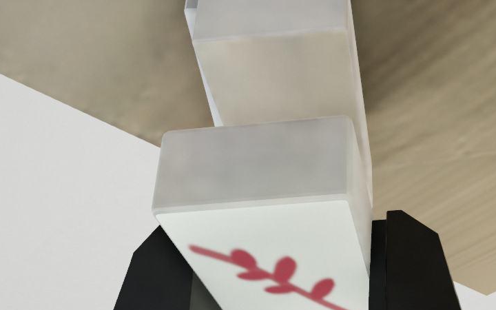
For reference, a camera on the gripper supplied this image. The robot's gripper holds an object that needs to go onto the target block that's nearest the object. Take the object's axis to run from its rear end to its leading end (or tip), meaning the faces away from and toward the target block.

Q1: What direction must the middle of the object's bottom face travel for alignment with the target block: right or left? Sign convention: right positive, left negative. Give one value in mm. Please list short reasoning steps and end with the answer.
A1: Leading end at [294, 218], target block at [294, 138]
Gap along the axis ≈ 26.1 mm
Pushed straight on, it lands at [298, 113]
Its miss has a component of 2.9 px right
Scale that way ≈ 4.74 px/mm
Offset = 2.9 / 4.74 = 0.6 mm
So: -0.6
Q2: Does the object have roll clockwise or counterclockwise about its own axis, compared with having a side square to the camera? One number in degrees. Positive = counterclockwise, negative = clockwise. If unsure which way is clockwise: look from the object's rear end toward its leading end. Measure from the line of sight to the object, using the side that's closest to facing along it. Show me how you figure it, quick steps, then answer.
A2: Across its leading end, its midline runs from [216, 224] to [373, 213]
Square to the camera, that would run from [213, 215] to [373, 222]
So it's rolled about 13° counterclockwise
So: 13
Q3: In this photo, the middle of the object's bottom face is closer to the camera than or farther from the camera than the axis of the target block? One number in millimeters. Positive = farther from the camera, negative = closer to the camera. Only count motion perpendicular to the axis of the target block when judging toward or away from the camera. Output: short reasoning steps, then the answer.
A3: Leading end at [294, 218], target block at [294, 138]
Gap along the axis ≈ 26.1 mm
Pushed straight on, it lands at [298, 113]
Its miss has a component of 25.4 px closer to the camera
Scale that way ≈ 3.06 px/mm
Offset = 25.4 / 3.06 = 8.3 mm
So: -8.3
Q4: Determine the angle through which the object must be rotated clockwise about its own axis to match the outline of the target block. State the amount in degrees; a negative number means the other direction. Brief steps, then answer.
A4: Across its leading end, its midline runs from [216, 224] to [373, 213]
Matched to the target block, that would run from [216, 223] to [374, 214]
So it's rolled about 2° counterclockwise
So: 2
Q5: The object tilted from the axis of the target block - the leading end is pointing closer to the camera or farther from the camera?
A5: Closer
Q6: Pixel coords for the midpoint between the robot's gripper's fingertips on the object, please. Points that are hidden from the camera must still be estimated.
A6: [297, 241]
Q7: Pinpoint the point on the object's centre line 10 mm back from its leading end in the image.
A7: [292, 266]
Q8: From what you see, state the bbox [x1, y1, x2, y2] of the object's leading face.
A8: [159, 110, 388, 290]
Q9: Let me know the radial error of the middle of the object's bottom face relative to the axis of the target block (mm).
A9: 8.3
